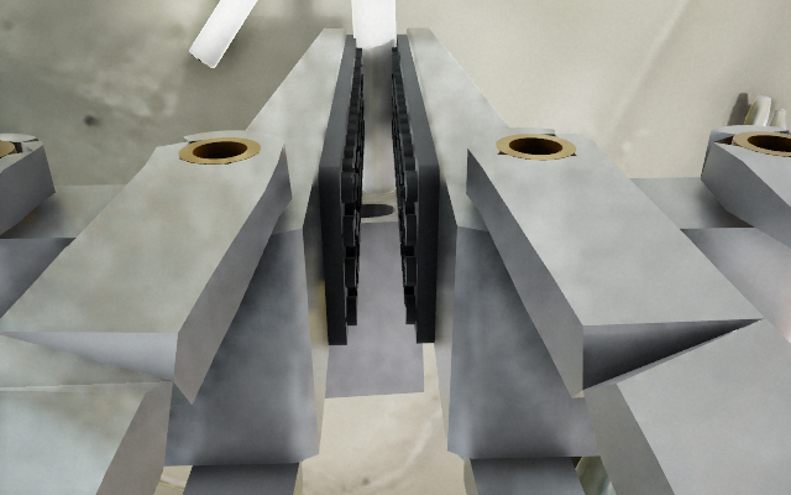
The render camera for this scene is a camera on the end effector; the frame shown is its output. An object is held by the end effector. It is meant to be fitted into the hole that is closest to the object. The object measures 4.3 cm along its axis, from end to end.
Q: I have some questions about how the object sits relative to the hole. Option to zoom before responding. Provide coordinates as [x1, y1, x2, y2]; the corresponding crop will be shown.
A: [280, 70, 480, 270]
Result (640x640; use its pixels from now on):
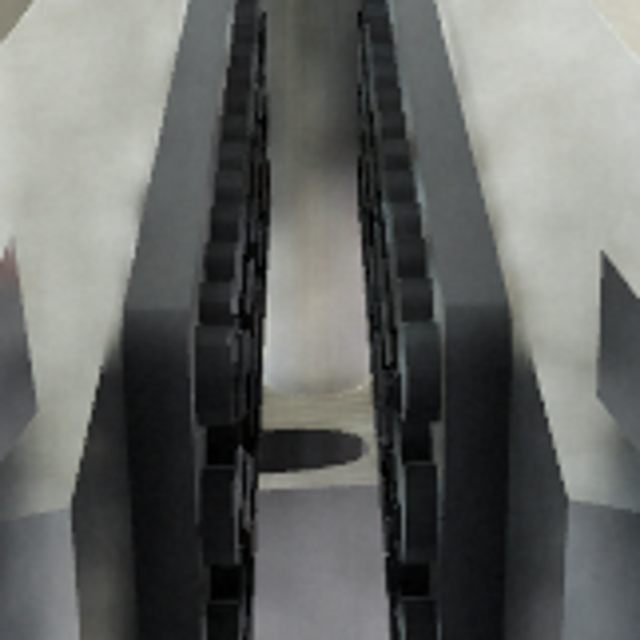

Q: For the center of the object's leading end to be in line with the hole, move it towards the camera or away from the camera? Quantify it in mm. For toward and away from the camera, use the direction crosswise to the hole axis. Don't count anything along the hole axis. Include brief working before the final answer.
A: Leading end at [319, 376], hole at [264, 451]
Gap along the axis ≈ 3.2 mm
Pushed straight in, it lands at [321, 422]
Its miss has a component of 26.1 px away from the camera
Scale that way ≈ 3.62 px/mm
Offset = 26.1 / 3.62 = 7.2 mm
Answer: towards, 7.2 mm

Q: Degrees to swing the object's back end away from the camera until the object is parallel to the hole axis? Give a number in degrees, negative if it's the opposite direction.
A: 20

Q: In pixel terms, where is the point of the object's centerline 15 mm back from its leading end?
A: [312, 171]

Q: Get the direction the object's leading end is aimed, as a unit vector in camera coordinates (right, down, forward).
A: [0.01, 0.80, 0.60]

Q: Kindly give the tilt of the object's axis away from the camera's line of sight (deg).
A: 58 degrees
